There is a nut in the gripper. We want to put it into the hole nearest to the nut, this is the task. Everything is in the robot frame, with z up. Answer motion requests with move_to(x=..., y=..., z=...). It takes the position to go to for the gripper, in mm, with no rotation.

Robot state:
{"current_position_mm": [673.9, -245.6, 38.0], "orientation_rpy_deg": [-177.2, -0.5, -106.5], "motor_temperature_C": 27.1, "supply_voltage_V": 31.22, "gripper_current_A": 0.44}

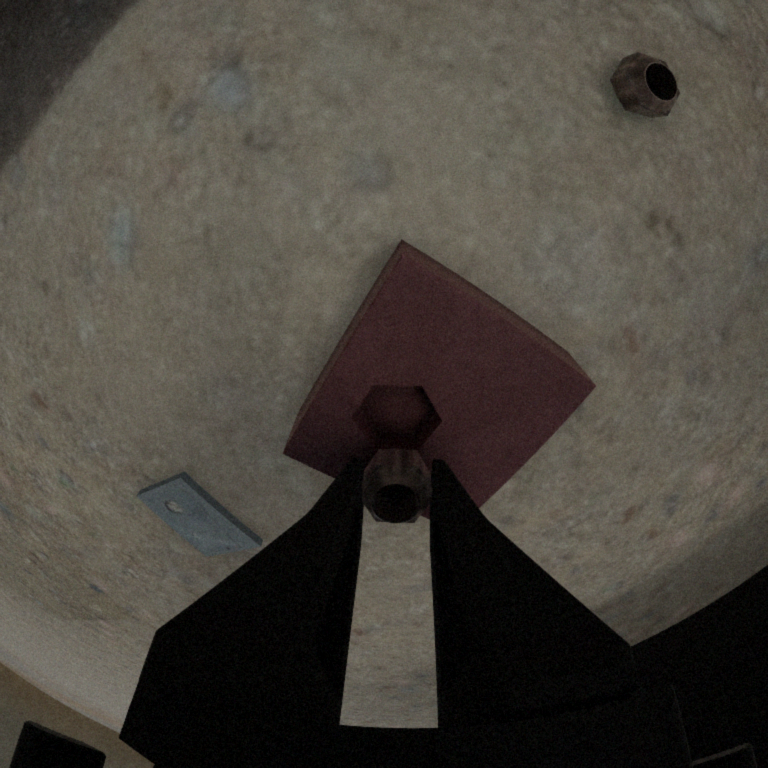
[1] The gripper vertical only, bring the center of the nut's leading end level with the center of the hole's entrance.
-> move_to(x=673.9, y=-245.6, z=29.6)

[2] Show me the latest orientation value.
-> [-177.2, -0.5, -106.5]
